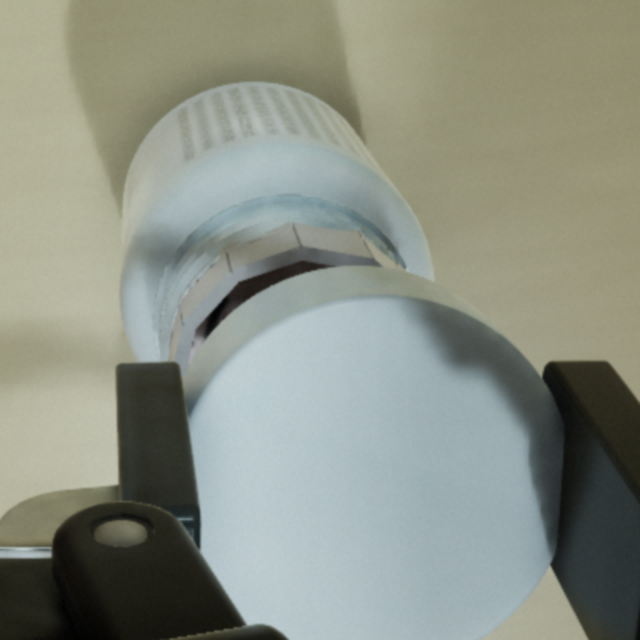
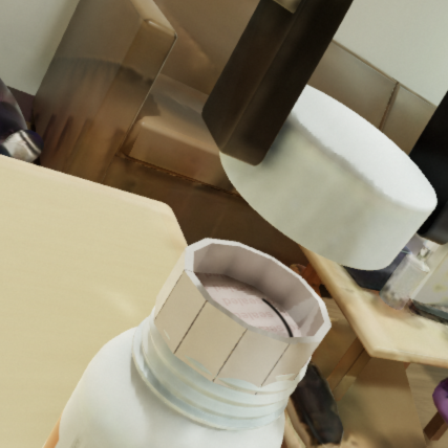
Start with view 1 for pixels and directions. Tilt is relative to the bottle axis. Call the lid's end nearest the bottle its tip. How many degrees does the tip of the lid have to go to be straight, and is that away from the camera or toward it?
6°, toward the camera

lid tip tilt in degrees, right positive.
-2

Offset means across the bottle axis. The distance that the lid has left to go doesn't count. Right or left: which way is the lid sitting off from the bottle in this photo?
right

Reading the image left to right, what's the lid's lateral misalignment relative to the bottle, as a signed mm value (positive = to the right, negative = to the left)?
+2.4 mm

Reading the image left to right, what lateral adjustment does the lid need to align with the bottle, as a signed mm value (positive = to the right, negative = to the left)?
-2.4 mm

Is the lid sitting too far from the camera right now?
No
